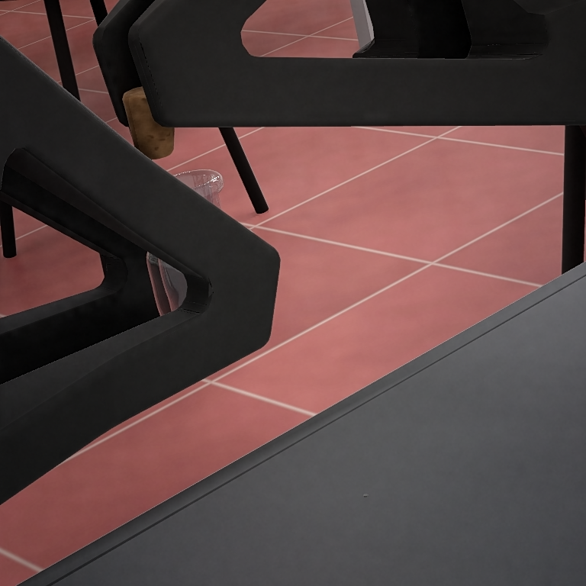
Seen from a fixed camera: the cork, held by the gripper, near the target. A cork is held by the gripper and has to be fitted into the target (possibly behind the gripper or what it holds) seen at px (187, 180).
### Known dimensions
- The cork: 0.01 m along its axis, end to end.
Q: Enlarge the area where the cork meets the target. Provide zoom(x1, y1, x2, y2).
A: zoom(90, 80, 250, 240)
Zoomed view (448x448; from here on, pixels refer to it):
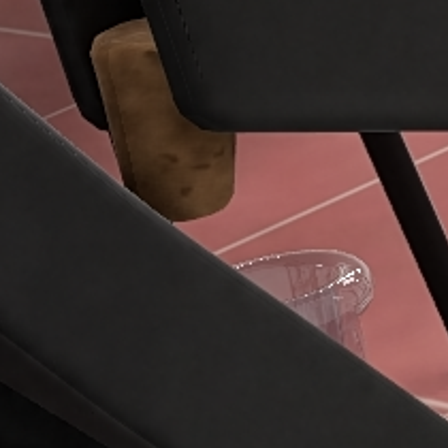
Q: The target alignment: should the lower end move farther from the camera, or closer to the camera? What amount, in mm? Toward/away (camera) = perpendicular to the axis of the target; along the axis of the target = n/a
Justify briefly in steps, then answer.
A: Lower end at (180, 213), target at (272, 281)
Gap along the axis ≈ 5.9 mm
Pushed straight in, it lands at (208, 320)
Its miss has a component of 22.1 px closer to the camera
Scale that way ≈ 5.72 px/mm
Offset = 22.1 / 5.72 = 3.9 mm
Answer: 3.9 mm farther
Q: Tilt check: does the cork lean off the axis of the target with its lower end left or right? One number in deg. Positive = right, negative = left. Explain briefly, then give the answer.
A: Lower end at (180, 213)
10 mm back along its center line: (168, 23)
If it were straight, that would be at (134, 29)
The difference has a component of 34.9 px right
At about 19.75 px/mm, that's 34.9 / 19.75 = 1.8 mm
Its top leans asin(1.8 / 10) = 10° that way, so its lower end points left
Answer: -10
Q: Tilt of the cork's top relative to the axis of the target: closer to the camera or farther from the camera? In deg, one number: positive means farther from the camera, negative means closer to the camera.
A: 0
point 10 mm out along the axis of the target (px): (228, 102)
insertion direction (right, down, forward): [0.21, 0.91, 0.36]
